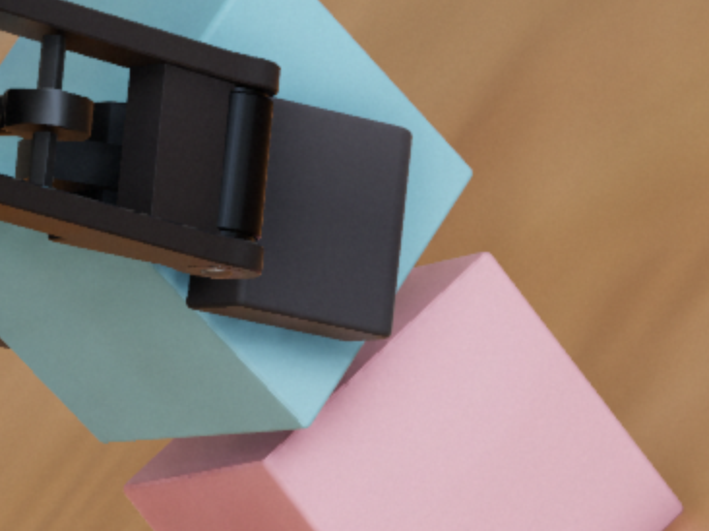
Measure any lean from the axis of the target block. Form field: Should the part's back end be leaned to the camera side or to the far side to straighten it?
The back end should be leaned 14° to the far side.
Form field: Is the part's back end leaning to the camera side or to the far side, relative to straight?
The back end leans 14° to the camera side.
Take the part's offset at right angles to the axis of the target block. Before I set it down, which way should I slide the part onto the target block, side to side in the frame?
Left
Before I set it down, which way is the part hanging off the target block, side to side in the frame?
Right
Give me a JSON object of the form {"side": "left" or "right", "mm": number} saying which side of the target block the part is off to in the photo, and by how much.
{"side": "right", "mm": 2.2}
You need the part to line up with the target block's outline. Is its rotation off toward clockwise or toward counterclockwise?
It's off toward counterclockwise.
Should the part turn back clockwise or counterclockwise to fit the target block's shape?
clockwise
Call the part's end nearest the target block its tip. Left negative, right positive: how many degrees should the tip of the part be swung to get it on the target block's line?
-5°
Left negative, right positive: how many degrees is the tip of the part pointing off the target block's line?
5°
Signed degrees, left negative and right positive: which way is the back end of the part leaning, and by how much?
-5°
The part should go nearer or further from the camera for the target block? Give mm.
Further, 6.6 mm.
